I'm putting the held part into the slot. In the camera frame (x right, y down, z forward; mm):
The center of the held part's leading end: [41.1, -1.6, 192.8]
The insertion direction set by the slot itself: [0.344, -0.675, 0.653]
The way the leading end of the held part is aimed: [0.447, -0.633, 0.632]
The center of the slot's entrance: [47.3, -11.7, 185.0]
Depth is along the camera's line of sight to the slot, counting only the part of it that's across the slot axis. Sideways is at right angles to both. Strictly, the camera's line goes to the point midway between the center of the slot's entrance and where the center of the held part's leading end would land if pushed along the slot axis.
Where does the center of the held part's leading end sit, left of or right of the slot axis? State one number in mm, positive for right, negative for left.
-4.7
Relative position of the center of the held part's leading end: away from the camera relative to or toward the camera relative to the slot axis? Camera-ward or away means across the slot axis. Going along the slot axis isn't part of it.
Away
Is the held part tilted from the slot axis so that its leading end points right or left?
Right
